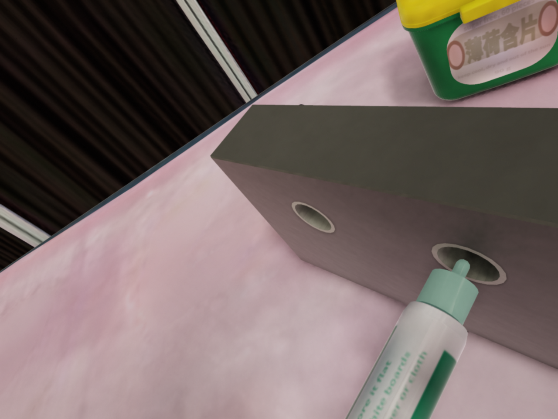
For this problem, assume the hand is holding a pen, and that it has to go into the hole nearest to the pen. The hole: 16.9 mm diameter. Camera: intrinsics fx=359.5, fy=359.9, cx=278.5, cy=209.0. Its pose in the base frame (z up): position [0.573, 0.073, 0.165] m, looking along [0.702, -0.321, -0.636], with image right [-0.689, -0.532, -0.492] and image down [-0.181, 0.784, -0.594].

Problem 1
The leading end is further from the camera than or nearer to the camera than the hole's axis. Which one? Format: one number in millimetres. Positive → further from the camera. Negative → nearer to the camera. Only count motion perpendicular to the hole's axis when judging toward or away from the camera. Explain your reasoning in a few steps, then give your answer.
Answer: Leading end at (465, 260), hole at (466, 264)
Gap along the axis ≈ 0.4 mm
Pushed straight in, it lands at (465, 259)
Its miss has a component of 4.4 px nearer to the camera
Scale that way ≈ 1.47 px/mm
Offset = 4.4 / 1.47 = 3.0 mm
=> -3.0
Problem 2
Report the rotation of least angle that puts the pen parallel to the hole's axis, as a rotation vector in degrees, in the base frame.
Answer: [0, 0, 1]
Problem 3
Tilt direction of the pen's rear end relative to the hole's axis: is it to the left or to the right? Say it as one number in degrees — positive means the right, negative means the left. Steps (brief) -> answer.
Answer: Leading end at (465, 260)
30 mm back along its center line: (416, 355)
If it were straight, that would be at (419, 356)
The difference has a component of 2.8 px to the left
At about 4.41 px/mm, that's 2.8 / 4.41 = 0.6 mm
Its rear end leans asin(0.6 / 30) = 1° that way, so its leading end points to the right
=> -1
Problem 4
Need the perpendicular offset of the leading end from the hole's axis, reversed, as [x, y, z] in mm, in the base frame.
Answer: [0.2, 0.0, -3.1]
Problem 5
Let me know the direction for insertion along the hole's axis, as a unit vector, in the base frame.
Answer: [-0.03, -1.00, 0.00]
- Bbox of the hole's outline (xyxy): [436, 247, 499, 281]
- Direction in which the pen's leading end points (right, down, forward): [0.57, -0.77, 0.29]
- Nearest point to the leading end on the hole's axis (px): (466, 265)
